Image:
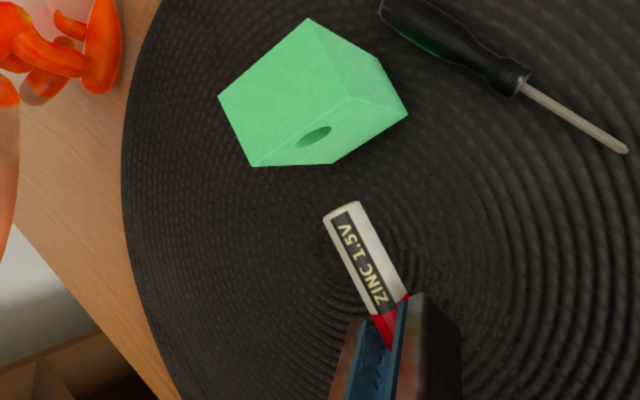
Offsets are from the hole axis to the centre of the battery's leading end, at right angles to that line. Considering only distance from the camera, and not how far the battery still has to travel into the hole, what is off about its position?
It is too close to the camera
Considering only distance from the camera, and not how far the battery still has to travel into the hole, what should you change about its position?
Move it farther from the camera
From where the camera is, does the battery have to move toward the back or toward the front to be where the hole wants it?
back
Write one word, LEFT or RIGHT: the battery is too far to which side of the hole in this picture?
LEFT
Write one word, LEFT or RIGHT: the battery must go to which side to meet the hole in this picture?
RIGHT
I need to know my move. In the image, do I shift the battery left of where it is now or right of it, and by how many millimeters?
Right of it, 3 mm
